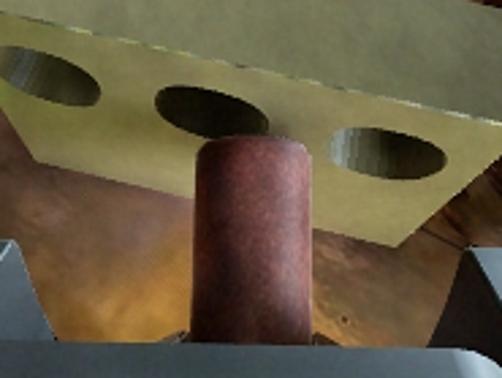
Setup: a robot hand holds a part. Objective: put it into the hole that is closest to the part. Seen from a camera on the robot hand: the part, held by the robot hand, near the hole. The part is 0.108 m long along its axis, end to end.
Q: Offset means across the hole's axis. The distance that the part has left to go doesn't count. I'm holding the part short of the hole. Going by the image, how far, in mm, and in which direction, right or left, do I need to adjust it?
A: 13.7 mm, left
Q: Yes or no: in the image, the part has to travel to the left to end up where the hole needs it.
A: Yes
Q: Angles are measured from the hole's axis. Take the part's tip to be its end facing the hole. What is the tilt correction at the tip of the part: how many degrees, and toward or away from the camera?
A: 11.4° away from the camera
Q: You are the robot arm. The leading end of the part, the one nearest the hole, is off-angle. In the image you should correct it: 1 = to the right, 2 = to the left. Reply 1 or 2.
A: 1
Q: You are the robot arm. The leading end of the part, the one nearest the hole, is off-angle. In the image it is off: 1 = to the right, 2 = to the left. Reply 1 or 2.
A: 2
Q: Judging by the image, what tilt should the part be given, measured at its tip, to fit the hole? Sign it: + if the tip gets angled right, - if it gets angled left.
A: 12.7°
